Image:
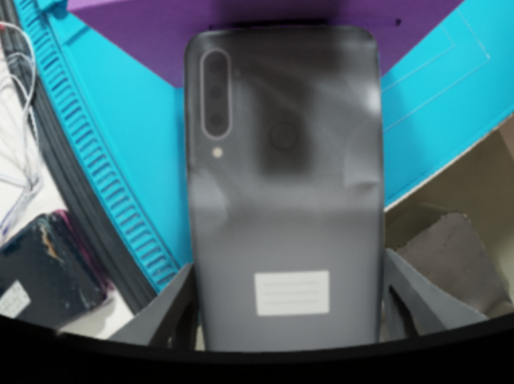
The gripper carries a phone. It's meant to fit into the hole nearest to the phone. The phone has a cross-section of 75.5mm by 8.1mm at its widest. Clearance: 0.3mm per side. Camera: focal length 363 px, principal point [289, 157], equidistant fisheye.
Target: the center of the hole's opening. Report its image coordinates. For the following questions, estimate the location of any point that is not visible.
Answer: [306, 22]
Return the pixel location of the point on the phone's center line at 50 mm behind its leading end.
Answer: [284, 156]
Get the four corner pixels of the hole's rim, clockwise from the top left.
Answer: [207, 24], [403, 19], [397, 27], [211, 32]
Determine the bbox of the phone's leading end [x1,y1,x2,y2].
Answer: [196, 23, 364, 34]
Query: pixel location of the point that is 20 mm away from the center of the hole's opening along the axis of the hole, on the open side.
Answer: [309, 71]
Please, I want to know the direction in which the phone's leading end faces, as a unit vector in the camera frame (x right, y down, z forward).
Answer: [-0.04, -1.00, -0.04]
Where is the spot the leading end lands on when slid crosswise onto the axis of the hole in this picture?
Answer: [306, 26]
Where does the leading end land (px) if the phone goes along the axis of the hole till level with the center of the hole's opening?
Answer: [279, 23]
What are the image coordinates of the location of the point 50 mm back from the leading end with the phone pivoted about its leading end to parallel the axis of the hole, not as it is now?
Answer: [286, 156]
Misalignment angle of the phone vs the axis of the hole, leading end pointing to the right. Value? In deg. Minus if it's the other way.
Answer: 0.8
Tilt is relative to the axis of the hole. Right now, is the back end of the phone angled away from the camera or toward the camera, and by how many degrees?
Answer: Away from the camera, 3.9 degrees
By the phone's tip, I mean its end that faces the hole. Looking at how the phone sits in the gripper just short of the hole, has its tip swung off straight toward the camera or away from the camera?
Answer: Its tip has swung 3.9° toward the camera.
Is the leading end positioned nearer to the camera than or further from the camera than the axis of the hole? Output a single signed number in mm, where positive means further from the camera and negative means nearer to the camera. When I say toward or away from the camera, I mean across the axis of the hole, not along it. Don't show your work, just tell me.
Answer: 0
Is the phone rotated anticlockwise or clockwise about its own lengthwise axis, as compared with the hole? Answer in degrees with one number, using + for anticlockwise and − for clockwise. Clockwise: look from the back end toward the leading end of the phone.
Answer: 0.1
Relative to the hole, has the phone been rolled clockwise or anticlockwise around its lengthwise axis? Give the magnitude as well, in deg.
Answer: anticlockwise, 0.1°
